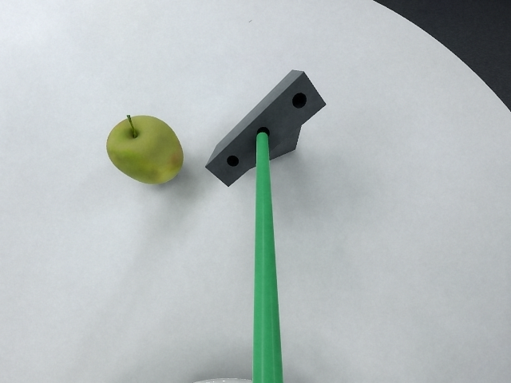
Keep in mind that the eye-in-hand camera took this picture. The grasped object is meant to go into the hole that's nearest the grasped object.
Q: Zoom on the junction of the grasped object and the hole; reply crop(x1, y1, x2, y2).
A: crop(210, 100, 310, 200)
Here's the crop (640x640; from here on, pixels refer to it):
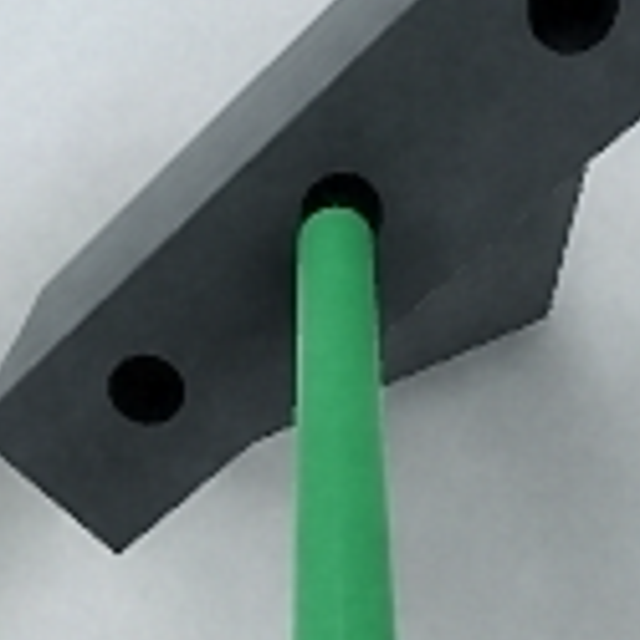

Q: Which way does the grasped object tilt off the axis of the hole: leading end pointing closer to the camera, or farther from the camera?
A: closer
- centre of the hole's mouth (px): (341, 214)
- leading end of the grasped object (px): (335, 240)
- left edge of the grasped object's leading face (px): (299, 242)
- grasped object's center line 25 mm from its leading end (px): (338, 373)
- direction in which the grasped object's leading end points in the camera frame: [0.01, -0.70, 0.71]
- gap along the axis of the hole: 6 mm
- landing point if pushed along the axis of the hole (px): (334, 222)
